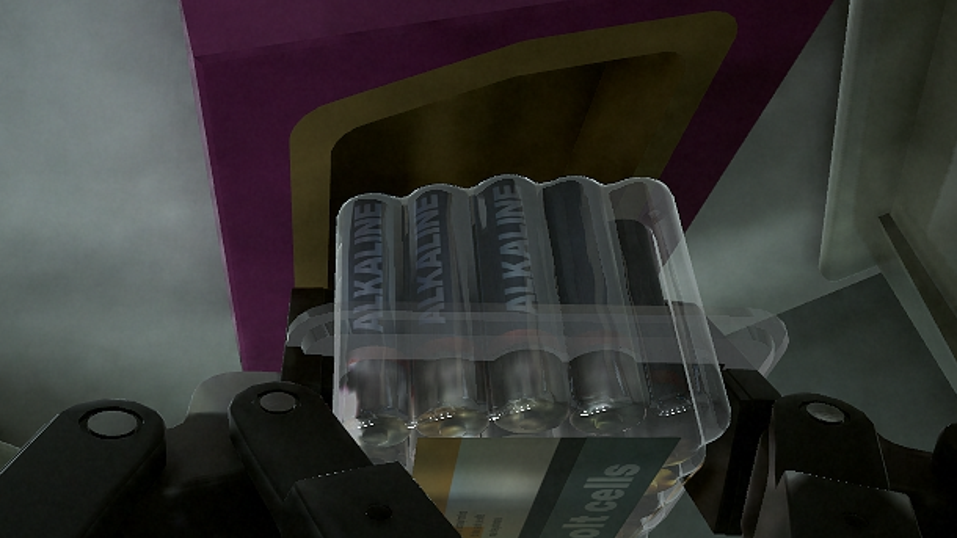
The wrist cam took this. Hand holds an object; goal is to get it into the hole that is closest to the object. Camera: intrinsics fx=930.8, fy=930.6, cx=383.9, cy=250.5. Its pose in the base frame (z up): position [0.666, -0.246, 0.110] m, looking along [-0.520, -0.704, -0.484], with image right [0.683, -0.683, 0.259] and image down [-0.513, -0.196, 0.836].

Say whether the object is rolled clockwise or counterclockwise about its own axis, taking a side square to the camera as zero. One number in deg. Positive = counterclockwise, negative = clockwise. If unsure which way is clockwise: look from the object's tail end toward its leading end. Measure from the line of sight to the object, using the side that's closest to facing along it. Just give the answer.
-10

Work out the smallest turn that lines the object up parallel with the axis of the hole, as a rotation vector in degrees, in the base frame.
[16, 5, 0]

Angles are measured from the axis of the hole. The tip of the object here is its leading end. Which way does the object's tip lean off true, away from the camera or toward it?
Away

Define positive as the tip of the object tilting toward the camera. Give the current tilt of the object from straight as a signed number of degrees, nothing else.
-11

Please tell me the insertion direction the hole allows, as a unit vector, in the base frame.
[0.00, 0.00, -1.00]

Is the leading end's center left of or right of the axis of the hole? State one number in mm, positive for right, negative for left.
-5.7

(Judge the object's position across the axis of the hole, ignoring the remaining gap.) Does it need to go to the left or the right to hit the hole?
right

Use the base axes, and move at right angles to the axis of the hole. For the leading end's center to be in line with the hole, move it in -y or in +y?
+y

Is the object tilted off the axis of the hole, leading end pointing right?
yes

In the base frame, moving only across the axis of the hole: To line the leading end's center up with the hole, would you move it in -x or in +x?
+x

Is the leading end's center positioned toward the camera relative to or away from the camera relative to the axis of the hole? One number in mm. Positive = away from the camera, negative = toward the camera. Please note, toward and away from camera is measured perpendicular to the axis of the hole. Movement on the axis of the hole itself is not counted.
7.0

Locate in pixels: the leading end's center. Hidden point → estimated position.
[484, 288]

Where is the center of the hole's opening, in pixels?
[485, 203]

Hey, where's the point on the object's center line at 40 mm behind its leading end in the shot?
[503, 493]

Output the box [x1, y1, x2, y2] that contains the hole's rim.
[327, 56, 683, 316]

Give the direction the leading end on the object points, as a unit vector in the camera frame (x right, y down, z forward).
[-0.01, -0.79, 0.61]

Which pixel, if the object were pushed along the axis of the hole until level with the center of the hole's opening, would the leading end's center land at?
[463, 230]

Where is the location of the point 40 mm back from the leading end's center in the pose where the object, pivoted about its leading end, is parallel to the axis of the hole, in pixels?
[560, 496]
